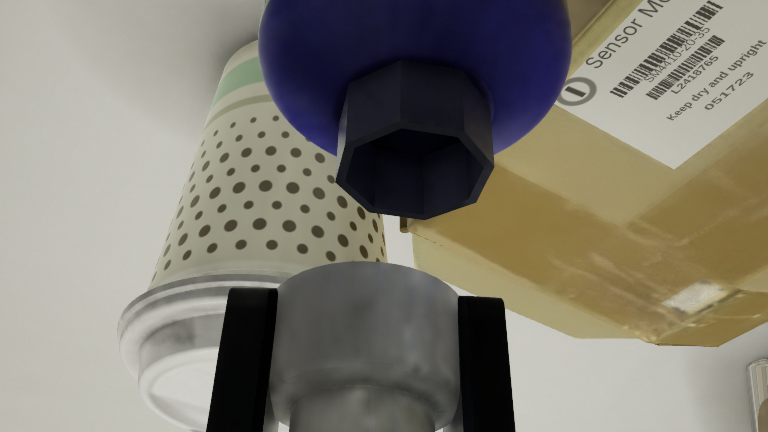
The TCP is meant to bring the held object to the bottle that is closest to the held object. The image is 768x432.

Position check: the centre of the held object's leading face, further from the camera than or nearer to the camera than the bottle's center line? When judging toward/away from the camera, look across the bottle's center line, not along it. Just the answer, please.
further
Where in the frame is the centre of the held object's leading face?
(366, 311)
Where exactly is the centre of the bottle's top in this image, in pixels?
(413, 174)
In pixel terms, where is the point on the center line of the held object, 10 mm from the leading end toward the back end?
(364, 373)
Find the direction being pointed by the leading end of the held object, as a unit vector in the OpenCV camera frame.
[0.02, -0.81, 0.58]
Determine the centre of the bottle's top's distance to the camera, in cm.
12.0 cm
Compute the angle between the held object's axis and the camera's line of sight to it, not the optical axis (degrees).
61
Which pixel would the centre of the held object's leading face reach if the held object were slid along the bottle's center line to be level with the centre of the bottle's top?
(369, 223)
